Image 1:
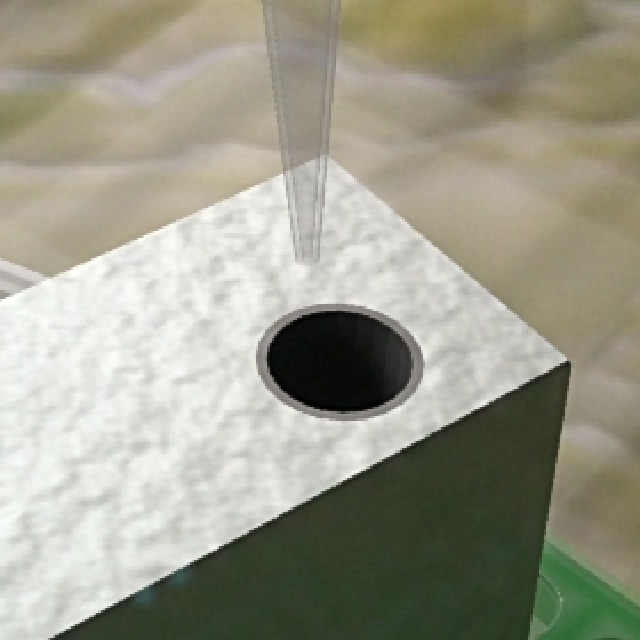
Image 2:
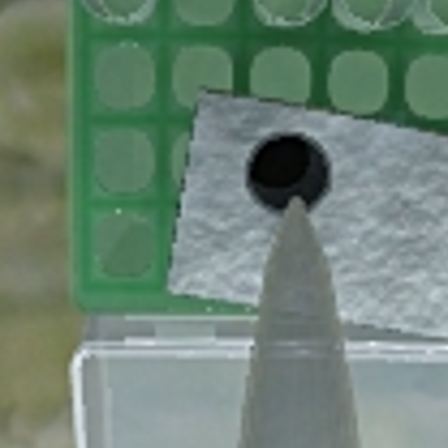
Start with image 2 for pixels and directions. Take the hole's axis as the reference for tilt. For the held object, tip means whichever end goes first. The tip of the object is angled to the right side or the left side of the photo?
It is angled to the right side.
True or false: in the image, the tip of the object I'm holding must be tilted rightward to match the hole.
False
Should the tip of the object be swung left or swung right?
It should be swung left.
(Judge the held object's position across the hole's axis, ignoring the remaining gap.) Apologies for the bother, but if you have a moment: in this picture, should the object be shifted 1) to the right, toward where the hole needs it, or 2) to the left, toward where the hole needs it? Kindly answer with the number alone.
2
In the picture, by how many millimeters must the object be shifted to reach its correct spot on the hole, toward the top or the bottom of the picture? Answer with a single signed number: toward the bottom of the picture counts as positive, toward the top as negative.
-4 mm
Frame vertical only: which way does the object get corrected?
Toward the top
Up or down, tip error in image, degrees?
Up 8°
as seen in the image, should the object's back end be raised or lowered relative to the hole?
it should be raised.
